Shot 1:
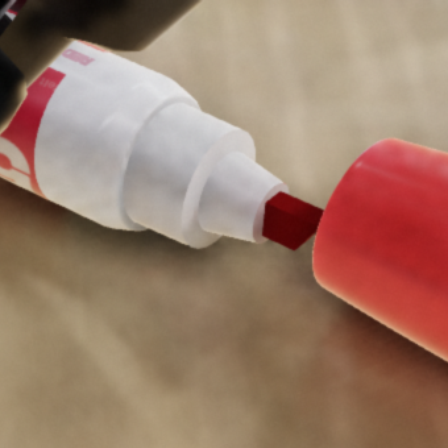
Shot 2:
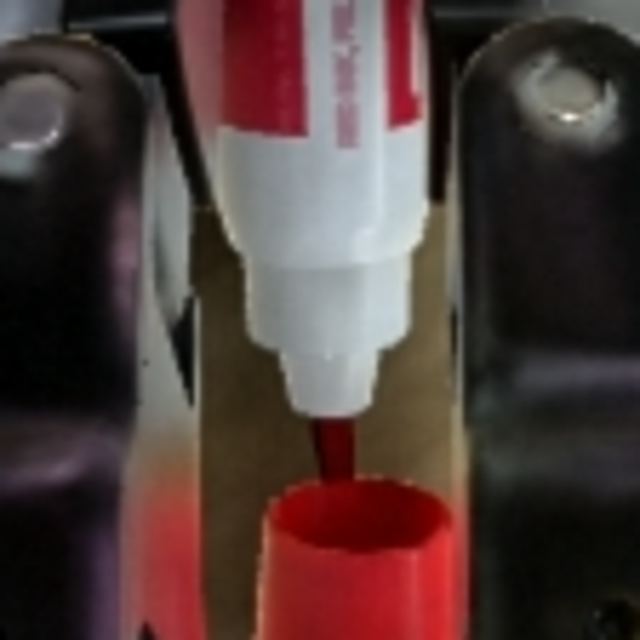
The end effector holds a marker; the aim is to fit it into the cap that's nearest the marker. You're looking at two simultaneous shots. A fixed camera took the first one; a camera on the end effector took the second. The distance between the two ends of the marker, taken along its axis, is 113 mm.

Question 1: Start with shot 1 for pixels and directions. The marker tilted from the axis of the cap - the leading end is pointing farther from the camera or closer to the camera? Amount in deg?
Farther, 1.5 degrees
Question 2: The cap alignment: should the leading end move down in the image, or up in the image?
Up
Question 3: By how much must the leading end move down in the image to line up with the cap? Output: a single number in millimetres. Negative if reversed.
-2.7
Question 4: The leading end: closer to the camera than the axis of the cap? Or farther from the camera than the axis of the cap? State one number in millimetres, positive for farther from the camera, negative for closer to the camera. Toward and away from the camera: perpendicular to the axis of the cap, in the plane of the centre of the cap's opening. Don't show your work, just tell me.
0.4
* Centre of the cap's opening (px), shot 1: x=359, y=214
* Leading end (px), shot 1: x=326, y=231
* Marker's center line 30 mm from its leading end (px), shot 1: x=92, y=127
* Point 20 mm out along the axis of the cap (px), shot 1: x=197, y=143
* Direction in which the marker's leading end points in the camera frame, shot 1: [0.76, 0.47, -0.44]
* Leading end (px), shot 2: x=335, y=476
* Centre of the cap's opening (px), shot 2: x=359, y=515
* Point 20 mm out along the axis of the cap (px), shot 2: x=356, y=286
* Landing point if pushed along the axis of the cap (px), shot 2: x=336, y=505
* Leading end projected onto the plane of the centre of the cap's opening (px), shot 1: x=348, y=241
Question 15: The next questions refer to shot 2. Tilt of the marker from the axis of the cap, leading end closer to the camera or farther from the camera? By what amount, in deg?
Farther, 1.1 degrees
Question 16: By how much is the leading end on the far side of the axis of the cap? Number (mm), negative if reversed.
2.0
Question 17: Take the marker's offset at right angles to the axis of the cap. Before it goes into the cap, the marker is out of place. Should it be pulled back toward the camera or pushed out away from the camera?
Pulled back
